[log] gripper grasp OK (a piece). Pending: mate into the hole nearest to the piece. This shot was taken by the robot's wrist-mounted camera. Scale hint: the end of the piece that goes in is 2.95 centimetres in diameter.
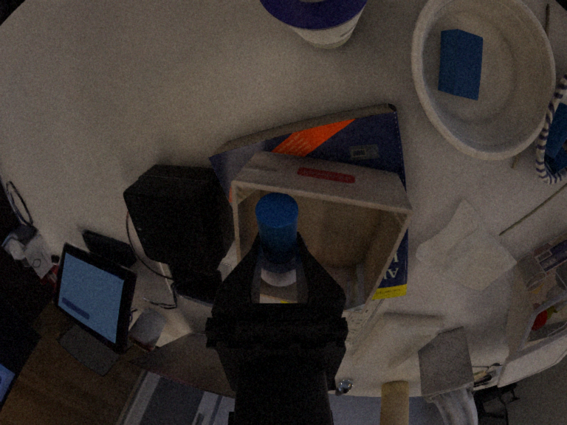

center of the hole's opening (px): (279, 248)
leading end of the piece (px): (279, 247)
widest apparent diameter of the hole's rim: 35 px
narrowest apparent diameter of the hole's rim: 30 px
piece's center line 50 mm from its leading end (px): (277, 216)
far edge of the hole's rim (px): (278, 233)
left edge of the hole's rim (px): (262, 249)
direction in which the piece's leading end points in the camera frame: [0.01, 0.56, 0.83]
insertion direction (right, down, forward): [0.02, 0.58, 0.81]
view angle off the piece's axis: 26 deg
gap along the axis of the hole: 4 mm
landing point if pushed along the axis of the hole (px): (279, 249)
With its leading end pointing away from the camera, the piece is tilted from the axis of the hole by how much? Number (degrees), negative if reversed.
2
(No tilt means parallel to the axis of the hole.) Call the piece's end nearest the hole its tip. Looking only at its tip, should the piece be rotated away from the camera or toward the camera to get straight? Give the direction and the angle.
Toward the camera, 2°
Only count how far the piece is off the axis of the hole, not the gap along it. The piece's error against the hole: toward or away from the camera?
Toward
